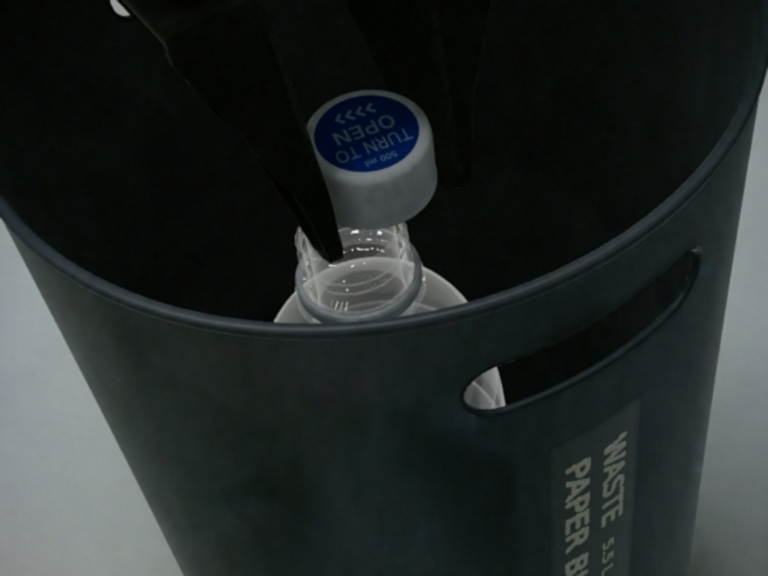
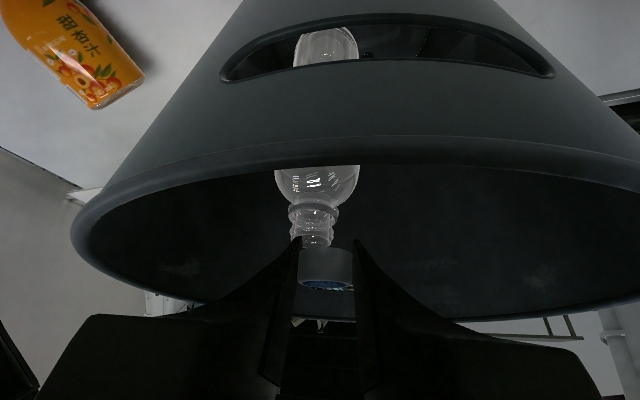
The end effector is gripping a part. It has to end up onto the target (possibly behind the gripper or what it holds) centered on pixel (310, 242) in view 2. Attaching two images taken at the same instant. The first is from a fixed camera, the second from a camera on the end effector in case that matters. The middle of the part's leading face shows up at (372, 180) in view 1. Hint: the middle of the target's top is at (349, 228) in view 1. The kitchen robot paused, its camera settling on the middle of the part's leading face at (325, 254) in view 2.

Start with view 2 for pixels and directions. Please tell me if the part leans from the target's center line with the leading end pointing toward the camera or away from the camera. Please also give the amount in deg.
Toward, 4 degrees

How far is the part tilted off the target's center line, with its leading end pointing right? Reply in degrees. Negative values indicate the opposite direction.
0

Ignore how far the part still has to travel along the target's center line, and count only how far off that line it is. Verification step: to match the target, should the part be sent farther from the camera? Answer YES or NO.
YES

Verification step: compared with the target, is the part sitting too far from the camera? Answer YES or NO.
NO

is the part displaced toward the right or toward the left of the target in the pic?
toward the right

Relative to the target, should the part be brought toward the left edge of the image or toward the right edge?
It should be brought toward the left edge.
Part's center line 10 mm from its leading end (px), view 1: (368, 152)
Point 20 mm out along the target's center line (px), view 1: (338, 169)
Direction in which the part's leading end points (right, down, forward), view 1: [0.08, 0.62, 0.78]
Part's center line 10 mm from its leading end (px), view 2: (324, 272)
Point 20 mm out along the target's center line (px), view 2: (308, 275)
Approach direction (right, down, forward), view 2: [0.05, -0.85, 0.52]
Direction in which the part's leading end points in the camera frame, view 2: [0.05, -0.89, 0.46]
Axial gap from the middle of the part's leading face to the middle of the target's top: 8.3 mm
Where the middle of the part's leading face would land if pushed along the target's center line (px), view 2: (326, 241)
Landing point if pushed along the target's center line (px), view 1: (376, 204)

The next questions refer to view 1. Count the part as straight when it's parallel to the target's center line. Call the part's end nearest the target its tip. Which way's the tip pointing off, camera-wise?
Away from the camera.

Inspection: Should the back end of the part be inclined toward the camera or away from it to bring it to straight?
The back end should be inclined 4° away from the camera.
